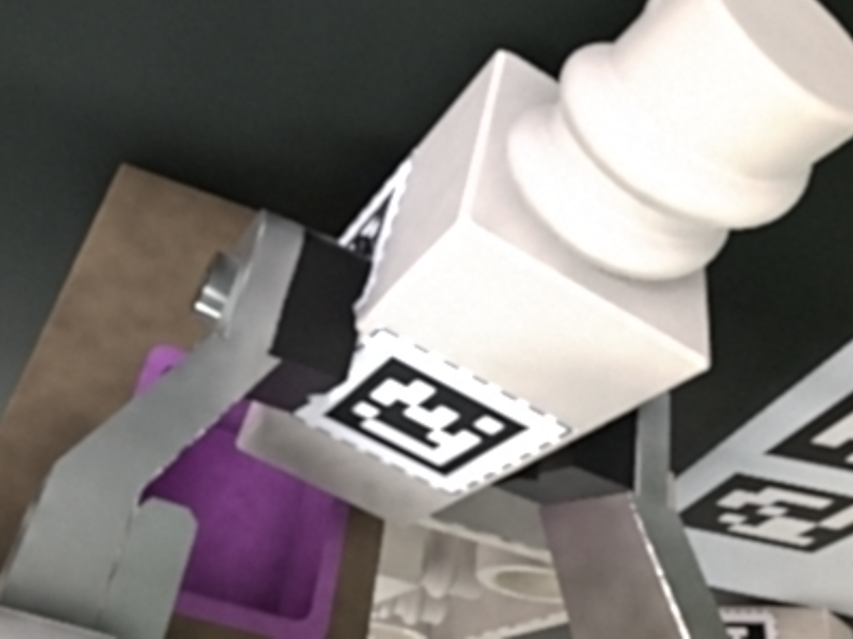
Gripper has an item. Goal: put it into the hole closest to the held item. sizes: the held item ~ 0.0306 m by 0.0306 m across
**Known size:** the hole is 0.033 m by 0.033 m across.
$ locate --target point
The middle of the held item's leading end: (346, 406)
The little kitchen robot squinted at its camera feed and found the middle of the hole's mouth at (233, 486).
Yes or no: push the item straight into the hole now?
No. Swing the item's rear end 7 degrees to the left and 2 degrees toward the bottom of the picture, pivoting on its leading end. Twist it 7 degrees anticlockwise, as seen from its rear end. Move the item 16.0 mm to the left and 12.3 mm toward the bottom of the picture. Then guide it straight in.
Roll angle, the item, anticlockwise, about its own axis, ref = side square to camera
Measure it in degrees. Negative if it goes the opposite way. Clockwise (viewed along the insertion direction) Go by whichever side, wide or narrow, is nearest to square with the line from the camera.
28
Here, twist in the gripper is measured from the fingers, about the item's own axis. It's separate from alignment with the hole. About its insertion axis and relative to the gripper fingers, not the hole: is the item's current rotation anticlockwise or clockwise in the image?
clockwise
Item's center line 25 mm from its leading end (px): (423, 341)
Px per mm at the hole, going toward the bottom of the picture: 6.4
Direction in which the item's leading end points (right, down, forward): [-0.45, 0.53, 0.72]
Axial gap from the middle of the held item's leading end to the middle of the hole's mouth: 8.3 mm
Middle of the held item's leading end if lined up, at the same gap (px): (245, 471)
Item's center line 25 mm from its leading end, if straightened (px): (405, 344)
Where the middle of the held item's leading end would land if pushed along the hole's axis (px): (330, 423)
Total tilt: 7 degrees
